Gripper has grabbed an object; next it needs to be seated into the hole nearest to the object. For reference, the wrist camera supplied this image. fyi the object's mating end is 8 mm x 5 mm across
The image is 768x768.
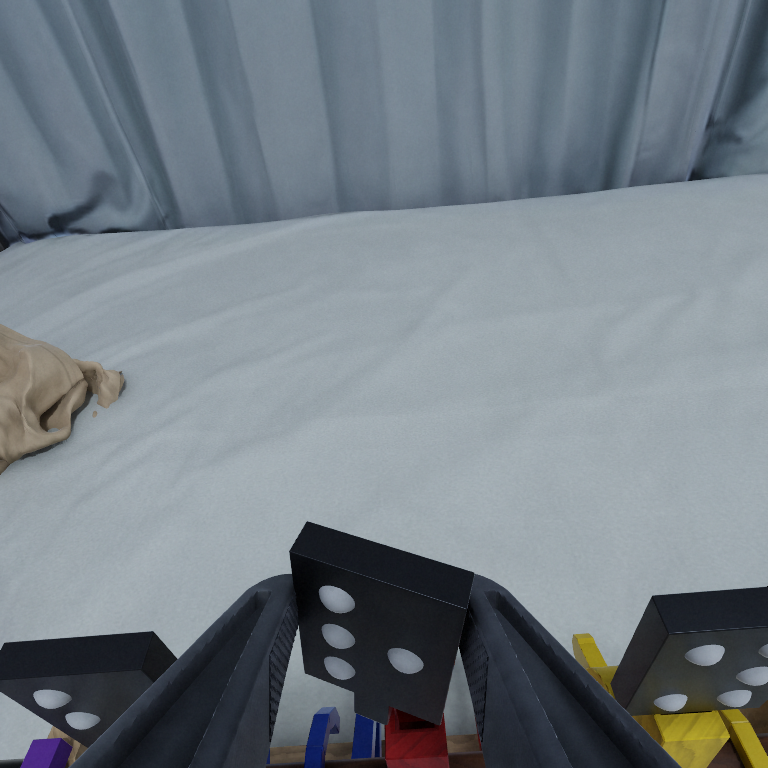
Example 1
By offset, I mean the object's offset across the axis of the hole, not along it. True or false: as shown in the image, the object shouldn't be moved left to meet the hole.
True

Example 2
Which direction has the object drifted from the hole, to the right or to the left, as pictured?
It has drifted to the left.

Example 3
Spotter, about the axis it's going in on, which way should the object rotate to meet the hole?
Counterclockwise

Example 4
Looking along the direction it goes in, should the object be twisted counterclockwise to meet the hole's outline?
Yes.

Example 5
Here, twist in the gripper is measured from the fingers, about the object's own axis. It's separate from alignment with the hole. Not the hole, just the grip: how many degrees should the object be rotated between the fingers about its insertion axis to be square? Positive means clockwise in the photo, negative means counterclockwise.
-19°

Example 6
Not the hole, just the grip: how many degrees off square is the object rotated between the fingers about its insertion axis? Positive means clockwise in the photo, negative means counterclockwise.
19°

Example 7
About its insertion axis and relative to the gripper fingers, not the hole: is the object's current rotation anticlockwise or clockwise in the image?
clockwise

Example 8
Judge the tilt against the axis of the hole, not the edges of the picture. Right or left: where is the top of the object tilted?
right

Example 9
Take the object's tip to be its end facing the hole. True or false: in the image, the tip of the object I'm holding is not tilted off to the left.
False
